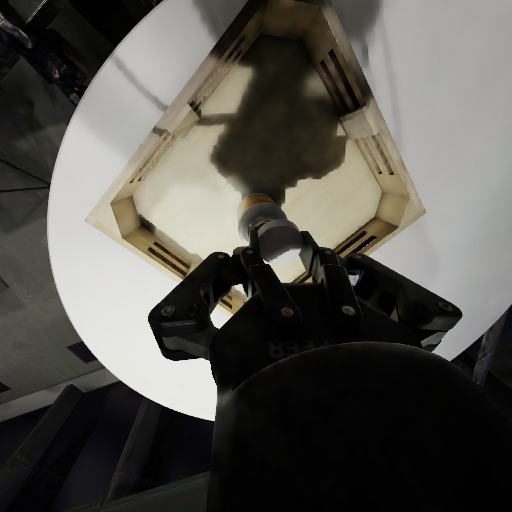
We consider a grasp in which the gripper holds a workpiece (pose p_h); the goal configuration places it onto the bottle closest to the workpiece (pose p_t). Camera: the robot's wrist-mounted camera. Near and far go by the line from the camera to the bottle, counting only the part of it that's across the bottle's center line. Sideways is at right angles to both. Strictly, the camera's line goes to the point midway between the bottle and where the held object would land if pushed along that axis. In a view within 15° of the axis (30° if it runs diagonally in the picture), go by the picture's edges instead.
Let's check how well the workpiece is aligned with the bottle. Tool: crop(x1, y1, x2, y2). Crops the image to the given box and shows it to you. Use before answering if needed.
crop(240, 190, 340, 290)
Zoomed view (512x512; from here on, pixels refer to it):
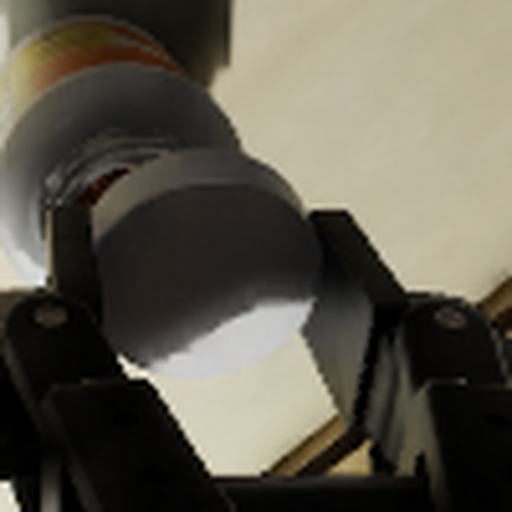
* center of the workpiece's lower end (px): (194, 252)
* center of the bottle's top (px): (141, 243)
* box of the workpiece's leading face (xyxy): [79, 147, 309, 342]
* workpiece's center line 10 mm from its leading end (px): (202, 285)
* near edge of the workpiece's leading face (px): (147, 160)
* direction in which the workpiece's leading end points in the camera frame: [-0.04, -0.62, 0.78]
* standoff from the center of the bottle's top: 16.6 mm
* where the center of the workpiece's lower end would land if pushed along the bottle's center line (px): (176, 220)
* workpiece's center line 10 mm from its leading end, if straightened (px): (206, 274)
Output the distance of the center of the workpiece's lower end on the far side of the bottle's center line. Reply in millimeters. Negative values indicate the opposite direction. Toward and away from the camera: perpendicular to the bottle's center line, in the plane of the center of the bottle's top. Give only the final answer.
-1.1
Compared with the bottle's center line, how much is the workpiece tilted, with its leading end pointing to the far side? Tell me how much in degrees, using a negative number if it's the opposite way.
-9
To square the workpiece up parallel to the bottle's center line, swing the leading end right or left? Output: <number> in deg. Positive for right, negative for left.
-9
